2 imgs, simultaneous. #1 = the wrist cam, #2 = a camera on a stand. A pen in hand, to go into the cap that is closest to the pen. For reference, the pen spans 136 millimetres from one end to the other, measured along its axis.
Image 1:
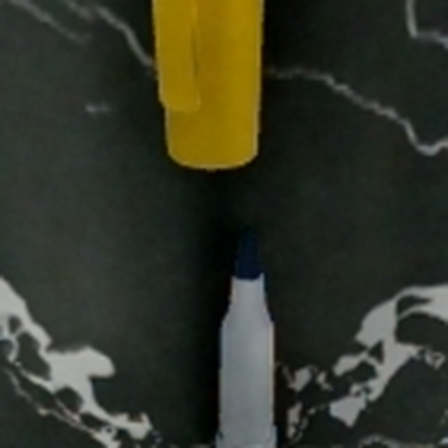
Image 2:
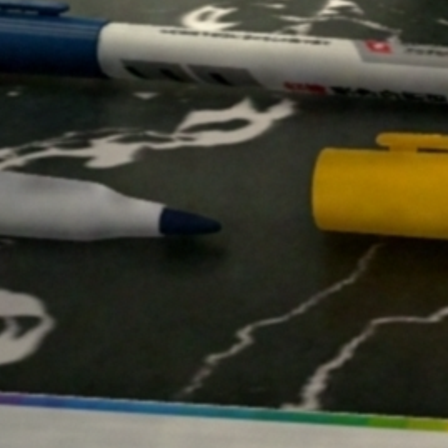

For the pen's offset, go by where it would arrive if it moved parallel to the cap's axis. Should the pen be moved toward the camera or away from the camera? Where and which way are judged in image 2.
away from the camera
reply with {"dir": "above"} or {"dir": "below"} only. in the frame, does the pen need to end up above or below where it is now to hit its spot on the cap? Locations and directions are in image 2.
{"dir": "above"}
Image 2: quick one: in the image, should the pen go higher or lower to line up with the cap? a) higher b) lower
a
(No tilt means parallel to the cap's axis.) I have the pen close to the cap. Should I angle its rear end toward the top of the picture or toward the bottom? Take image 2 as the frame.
Bottom
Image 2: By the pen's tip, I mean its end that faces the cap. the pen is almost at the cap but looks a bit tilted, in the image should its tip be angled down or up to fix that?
its tip should be angled up.
